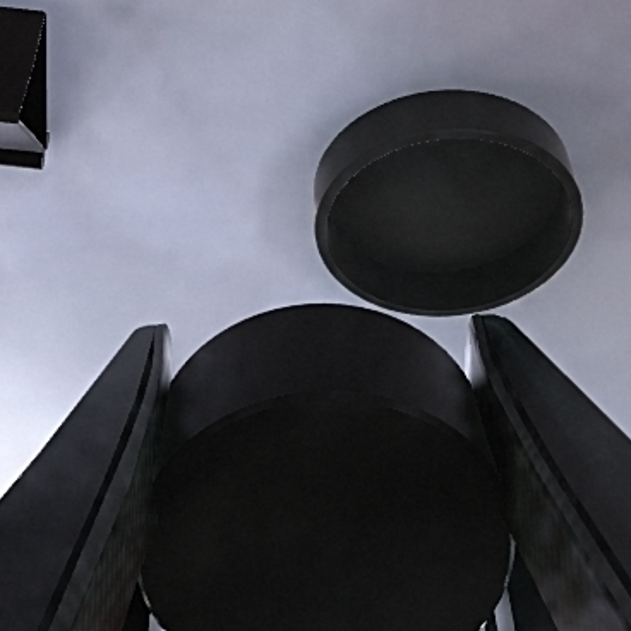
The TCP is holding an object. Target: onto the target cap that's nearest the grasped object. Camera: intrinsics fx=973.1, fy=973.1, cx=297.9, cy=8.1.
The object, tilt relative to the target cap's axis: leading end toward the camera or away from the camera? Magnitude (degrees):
Away, 18 degrees

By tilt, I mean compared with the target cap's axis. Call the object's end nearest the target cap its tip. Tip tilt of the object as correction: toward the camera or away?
As correction, the tip should be tilted 18° toward the camera.

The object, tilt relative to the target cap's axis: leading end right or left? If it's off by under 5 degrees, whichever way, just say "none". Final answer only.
none

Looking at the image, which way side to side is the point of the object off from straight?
Left

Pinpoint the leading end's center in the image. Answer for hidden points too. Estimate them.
(318,445)

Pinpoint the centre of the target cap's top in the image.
(448,232)

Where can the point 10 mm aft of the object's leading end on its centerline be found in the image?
(323,529)

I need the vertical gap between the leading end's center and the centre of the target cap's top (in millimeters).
26.3 mm

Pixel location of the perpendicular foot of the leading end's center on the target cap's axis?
(483,441)

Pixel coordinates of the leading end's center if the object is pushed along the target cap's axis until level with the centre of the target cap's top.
(315,235)
